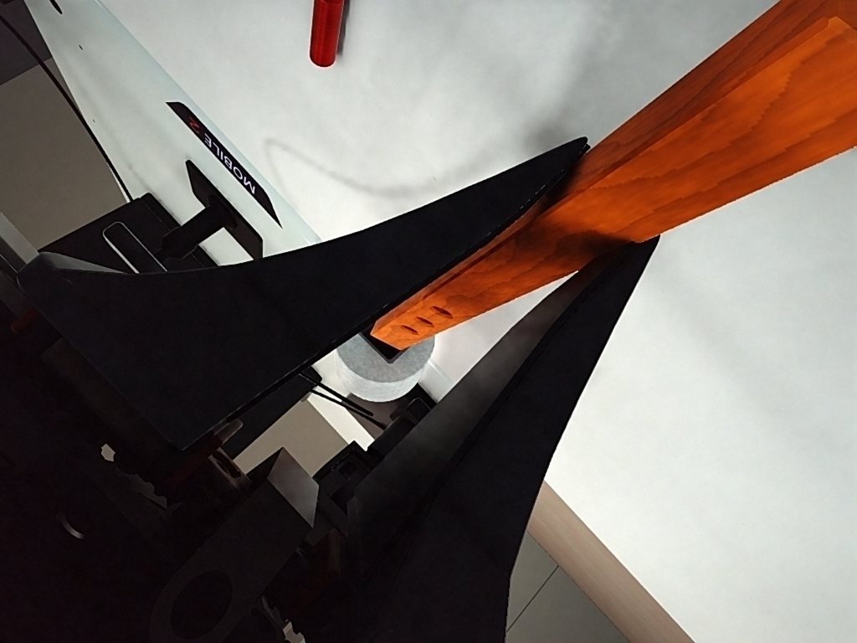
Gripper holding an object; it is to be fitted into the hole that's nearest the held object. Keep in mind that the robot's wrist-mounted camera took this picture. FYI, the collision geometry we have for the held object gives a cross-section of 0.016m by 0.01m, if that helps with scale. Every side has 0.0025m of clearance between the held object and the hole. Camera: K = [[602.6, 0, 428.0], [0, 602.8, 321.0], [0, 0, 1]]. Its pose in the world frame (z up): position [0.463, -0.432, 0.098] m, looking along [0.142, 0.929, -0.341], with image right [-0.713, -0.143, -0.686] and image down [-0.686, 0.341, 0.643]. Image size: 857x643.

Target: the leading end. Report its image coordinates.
(390, 333)
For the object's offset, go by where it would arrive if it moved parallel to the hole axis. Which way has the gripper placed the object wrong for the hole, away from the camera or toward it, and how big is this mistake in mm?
Toward the camera, 2.0 mm.
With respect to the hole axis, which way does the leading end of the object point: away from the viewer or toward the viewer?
away
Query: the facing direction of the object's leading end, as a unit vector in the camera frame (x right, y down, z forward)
[-0.28, 0.15, 0.95]
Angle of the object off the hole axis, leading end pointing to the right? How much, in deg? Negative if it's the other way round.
-10.3
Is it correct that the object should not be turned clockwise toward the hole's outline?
No
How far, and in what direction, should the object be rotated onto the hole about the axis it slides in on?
21.5 degrees clockwise
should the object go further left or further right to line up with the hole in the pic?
further left
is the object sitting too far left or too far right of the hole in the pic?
too far right
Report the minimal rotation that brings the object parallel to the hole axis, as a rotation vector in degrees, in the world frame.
[2, 0, 13]
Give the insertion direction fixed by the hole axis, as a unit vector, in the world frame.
[0.00, 1.00, 0.00]
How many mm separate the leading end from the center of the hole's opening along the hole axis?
8.3 mm
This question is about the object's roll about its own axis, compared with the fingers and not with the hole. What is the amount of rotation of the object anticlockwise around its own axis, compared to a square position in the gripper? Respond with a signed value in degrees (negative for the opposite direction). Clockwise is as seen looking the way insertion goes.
22.0
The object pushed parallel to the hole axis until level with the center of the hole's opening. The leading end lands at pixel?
(388, 339)
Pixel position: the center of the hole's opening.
(384, 333)
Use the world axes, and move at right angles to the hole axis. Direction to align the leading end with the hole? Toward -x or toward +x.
+x
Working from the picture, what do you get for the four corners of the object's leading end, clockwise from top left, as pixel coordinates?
(378, 315), (410, 331), (401, 351), (369, 335)
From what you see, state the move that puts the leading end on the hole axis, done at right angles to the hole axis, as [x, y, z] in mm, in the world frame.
[2.9, 0.0, -0.5]
